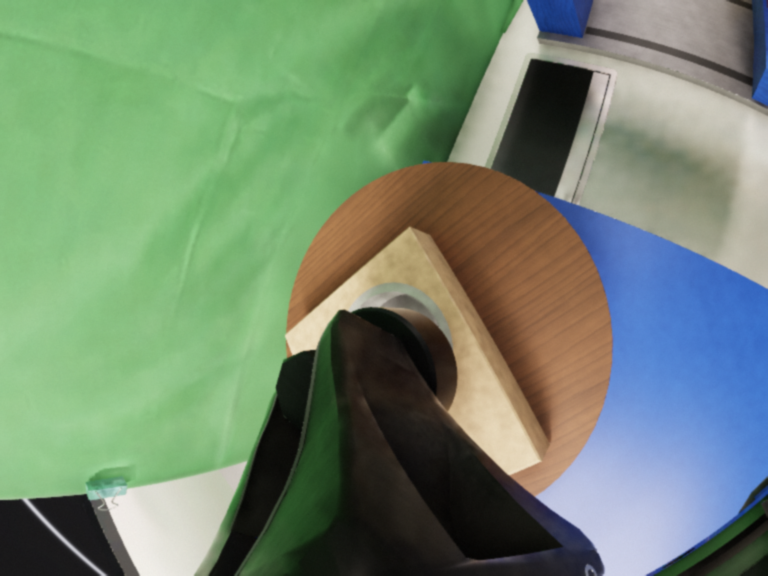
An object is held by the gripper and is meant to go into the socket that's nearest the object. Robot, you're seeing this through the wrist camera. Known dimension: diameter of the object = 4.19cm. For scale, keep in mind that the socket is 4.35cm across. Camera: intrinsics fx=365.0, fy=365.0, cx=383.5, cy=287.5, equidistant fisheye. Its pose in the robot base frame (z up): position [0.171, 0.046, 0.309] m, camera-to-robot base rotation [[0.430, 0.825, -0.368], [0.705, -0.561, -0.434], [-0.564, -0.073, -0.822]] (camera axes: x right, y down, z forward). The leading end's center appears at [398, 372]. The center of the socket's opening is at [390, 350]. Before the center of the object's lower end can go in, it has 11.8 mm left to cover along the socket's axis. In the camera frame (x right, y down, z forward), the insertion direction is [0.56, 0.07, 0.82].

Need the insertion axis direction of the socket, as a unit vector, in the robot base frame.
[0.00, 0.00, -1.00]
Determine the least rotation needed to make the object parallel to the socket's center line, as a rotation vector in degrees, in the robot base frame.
[0, -1, 0]
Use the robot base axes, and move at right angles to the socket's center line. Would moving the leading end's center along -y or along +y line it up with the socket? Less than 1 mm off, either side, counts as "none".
-y
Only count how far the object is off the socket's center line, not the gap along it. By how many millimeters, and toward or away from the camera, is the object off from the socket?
9.7 mm toward the camera.
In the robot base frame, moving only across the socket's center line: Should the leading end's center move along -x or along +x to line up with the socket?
-x
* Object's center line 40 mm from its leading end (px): [309, 392]
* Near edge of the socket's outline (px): [442, 340]
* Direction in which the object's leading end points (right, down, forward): [0.56, 0.06, 0.82]
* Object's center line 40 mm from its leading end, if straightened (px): [309, 391]
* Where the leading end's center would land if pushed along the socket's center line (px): [416, 368]
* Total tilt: 1 degree
